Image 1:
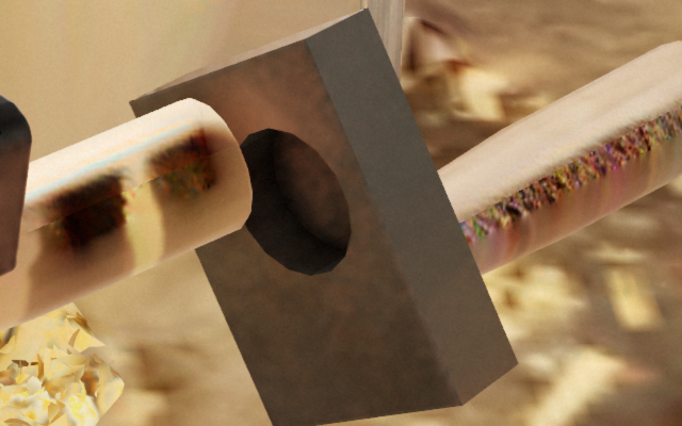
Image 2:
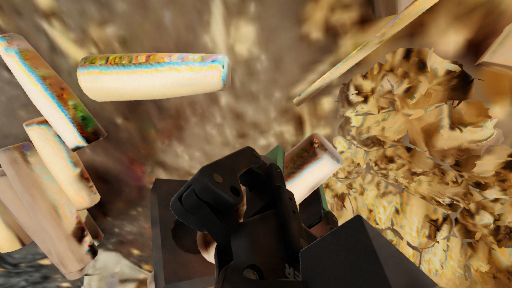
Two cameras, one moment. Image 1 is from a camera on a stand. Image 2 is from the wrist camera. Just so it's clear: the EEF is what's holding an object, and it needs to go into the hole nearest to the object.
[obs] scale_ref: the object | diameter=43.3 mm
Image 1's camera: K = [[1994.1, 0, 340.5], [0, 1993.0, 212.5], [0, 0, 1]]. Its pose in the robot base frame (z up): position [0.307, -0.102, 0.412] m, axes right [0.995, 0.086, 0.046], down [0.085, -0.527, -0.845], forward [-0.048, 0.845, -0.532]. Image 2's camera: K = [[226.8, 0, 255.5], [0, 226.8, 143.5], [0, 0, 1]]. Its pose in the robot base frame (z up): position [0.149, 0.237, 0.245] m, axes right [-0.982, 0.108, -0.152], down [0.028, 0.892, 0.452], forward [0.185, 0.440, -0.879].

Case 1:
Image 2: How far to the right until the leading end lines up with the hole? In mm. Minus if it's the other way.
-23.6

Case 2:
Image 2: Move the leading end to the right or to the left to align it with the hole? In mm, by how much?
23.6 mm left

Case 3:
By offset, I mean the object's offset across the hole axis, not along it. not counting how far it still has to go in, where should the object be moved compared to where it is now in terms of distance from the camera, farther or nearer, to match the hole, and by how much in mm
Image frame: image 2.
farther, 6.1 mm

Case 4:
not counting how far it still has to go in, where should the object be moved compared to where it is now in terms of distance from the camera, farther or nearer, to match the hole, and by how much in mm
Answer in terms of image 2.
farther, 6.1 mm

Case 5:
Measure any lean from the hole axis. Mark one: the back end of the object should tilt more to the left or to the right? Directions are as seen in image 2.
left

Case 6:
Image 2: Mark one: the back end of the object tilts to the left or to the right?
right

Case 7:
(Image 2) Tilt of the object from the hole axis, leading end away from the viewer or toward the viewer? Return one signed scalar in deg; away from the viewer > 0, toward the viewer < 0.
-7.0

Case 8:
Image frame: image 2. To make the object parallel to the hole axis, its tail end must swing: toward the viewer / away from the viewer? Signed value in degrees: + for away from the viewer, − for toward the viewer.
-7.0
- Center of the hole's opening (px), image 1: [290, 202]
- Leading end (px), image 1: [213, 163]
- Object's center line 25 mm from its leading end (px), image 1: [145, 192]
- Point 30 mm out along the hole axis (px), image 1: [224, 240]
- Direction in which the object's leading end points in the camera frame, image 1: [0.79, -0.37, 0.49]
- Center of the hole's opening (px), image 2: [194, 231]
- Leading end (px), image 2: [214, 243]
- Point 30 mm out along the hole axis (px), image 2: [205, 215]
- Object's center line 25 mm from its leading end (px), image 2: [229, 230]
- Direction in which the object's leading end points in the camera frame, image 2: [-0.66, 0.66, 0.35]
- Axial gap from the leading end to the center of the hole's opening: 11.2 mm
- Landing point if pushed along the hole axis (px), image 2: [210, 249]
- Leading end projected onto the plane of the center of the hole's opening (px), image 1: [237, 150]

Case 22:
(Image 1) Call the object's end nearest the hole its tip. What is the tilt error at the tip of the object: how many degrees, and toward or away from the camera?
12.5° toward the camera

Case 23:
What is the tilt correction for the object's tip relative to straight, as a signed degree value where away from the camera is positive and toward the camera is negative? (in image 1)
+12.5°
